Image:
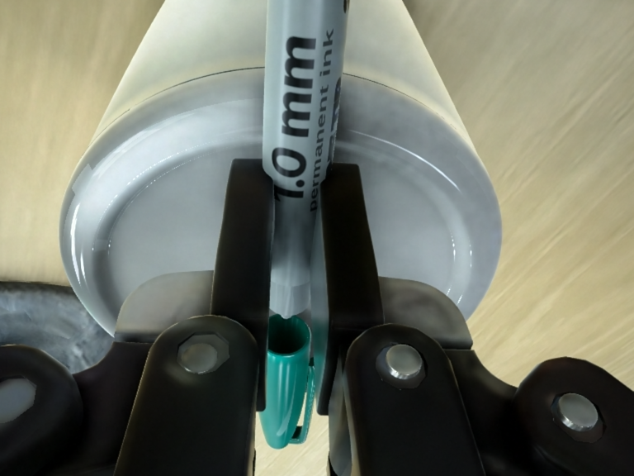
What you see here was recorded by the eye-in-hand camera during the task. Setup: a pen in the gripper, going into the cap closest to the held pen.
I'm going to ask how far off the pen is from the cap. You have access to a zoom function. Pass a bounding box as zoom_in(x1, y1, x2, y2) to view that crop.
zoom_in(160, 170, 370, 380)
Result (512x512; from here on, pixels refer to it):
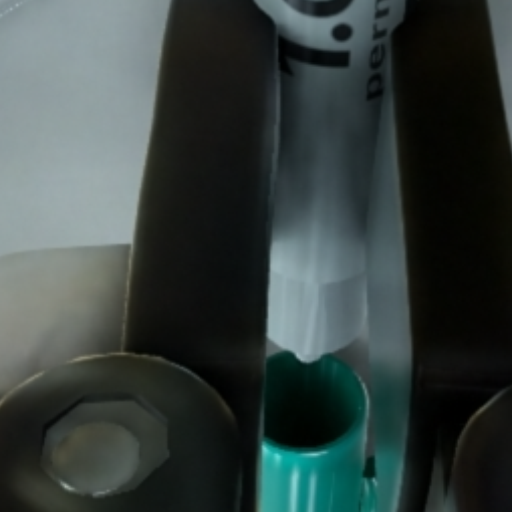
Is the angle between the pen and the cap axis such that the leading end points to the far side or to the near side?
far side
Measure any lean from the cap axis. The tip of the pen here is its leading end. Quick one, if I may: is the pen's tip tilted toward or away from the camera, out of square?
Away
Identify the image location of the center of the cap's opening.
(302, 399)
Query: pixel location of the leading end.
(308, 355)
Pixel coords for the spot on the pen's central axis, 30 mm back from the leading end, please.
(325, 115)
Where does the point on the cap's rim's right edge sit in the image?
(360, 402)
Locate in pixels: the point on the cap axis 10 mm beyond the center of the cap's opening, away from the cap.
(306, 331)
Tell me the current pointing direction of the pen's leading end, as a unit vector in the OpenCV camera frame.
[-0.08, 0.69, 0.72]
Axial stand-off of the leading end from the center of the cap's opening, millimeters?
7 mm
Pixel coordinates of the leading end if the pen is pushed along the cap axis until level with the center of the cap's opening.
(305, 402)
